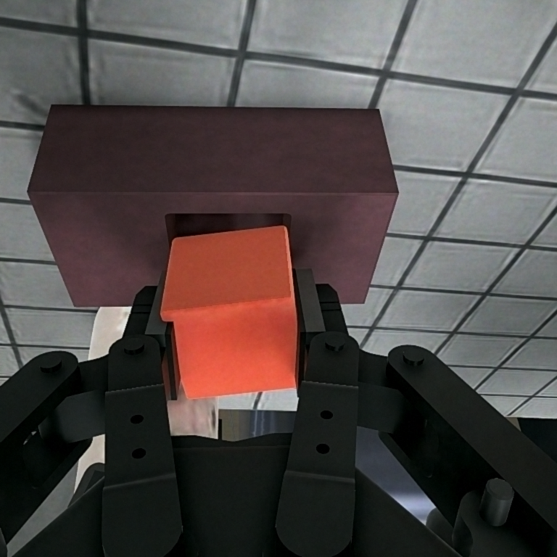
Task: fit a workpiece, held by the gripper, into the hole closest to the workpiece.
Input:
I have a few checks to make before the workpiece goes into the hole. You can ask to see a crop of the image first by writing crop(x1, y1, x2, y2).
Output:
crop(80, 170, 330, 420)
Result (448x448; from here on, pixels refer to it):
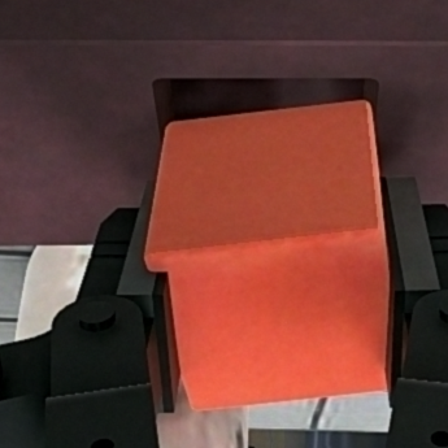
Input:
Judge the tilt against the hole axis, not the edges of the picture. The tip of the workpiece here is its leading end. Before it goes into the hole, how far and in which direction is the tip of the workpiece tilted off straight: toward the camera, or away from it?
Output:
16° away from the camera
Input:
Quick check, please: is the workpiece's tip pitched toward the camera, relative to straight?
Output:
No
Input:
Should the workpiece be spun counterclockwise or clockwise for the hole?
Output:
Clockwise
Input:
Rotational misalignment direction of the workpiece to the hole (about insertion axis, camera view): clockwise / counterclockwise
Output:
counterclockwise
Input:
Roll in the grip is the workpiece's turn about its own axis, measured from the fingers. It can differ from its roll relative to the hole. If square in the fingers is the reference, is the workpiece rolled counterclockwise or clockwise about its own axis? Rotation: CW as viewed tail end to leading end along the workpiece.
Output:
Counterclockwise
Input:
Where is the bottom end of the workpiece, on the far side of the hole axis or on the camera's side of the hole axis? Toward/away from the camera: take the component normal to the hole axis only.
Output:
Camera's side
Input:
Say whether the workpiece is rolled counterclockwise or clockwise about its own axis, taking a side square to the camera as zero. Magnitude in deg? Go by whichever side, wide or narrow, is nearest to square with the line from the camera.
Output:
9° counterclockwise
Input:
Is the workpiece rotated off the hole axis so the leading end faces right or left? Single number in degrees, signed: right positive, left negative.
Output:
+1
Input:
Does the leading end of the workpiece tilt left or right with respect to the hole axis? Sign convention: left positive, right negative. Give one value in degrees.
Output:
-1
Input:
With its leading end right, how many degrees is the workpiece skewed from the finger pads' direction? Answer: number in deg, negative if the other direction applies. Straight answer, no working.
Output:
0
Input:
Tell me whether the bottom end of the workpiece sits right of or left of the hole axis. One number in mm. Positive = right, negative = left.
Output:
+2.7
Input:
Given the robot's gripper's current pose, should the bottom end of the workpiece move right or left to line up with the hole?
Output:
Left
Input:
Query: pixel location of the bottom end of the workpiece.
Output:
(282, 189)
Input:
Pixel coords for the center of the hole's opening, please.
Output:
(267, 149)
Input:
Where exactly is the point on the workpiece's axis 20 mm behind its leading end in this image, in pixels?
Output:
(281, 263)
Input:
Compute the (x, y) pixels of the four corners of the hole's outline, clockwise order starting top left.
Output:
(151, 78), (379, 78), (365, 209), (171, 211)
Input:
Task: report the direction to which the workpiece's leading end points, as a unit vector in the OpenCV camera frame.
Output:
[-0.05, -0.62, 0.78]
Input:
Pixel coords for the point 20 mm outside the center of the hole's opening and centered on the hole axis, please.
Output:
(267, 239)
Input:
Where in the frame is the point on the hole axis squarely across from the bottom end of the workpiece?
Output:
(267, 191)
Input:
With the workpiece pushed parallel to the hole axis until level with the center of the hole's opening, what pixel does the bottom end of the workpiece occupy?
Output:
(282, 147)
